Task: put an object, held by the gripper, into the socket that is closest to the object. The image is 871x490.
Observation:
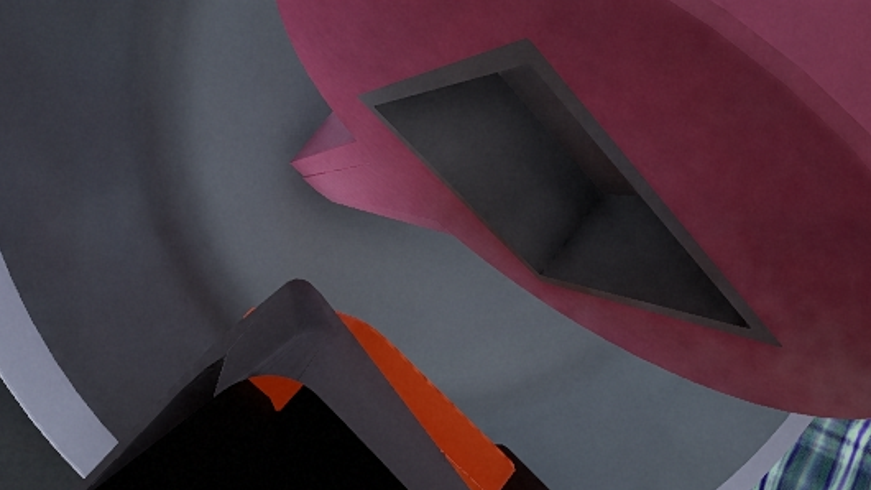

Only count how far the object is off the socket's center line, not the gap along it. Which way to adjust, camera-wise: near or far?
Near.
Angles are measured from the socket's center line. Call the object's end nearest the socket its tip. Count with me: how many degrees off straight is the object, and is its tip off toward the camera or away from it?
7 degrees, away from the camera.
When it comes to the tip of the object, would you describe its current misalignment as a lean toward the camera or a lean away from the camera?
Away
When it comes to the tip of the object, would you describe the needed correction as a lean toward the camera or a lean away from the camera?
Toward
